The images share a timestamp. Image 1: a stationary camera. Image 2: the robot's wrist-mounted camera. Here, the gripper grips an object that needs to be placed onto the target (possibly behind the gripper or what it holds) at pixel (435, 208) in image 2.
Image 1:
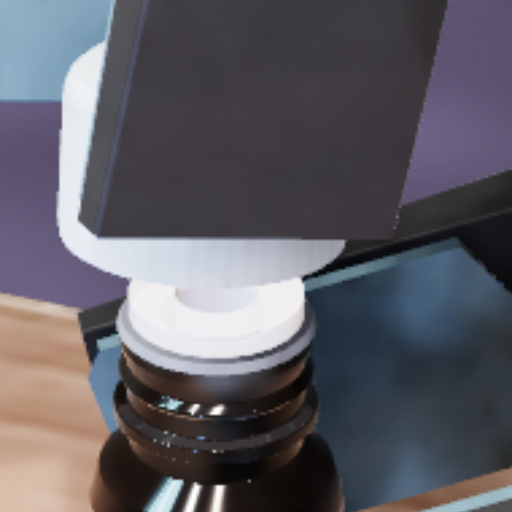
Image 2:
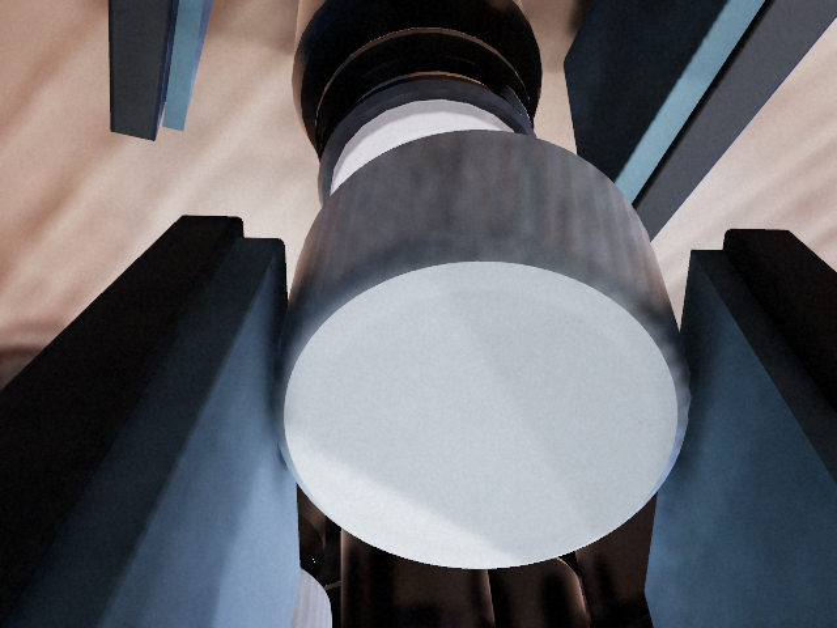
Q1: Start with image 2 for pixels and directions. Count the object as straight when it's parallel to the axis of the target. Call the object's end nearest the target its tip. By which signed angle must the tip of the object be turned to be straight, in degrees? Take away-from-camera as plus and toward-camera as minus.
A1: -6°
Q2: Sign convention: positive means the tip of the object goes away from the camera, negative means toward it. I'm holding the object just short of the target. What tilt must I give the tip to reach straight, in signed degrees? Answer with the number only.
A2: -6
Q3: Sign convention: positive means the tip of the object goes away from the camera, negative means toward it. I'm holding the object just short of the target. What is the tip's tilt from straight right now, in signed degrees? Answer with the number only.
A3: 6
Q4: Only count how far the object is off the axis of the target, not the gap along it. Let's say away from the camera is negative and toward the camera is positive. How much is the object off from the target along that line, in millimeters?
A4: -3 mm
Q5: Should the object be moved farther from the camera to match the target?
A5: No
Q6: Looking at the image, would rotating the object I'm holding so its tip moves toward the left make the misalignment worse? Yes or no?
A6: No
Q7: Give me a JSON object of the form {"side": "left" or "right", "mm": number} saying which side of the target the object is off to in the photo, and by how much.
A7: {"side": "right", "mm": 2}
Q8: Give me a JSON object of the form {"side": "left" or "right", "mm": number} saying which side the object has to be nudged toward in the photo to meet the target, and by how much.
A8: {"side": "left", "mm": 2}
